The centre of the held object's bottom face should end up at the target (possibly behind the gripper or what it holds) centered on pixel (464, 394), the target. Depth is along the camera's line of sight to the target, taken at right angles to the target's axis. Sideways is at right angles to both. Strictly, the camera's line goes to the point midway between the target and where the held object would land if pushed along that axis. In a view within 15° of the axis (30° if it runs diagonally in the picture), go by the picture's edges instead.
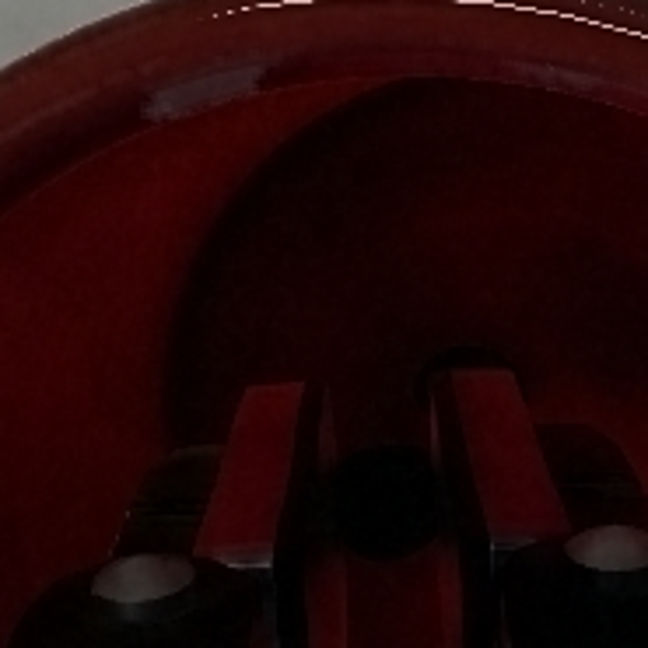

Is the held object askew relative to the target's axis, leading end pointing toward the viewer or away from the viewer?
away

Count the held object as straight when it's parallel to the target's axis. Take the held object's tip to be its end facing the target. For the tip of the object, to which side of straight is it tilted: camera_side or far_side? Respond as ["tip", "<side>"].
["tip", "far_side"]
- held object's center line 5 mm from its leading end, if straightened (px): (380, 515)
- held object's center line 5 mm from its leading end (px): (386, 505)
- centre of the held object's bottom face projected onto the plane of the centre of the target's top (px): (443, 387)
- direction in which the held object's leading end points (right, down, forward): [0.05, -0.18, 0.98]

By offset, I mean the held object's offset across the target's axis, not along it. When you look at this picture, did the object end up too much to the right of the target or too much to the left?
left

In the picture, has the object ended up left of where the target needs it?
Yes
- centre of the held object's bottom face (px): (390, 494)
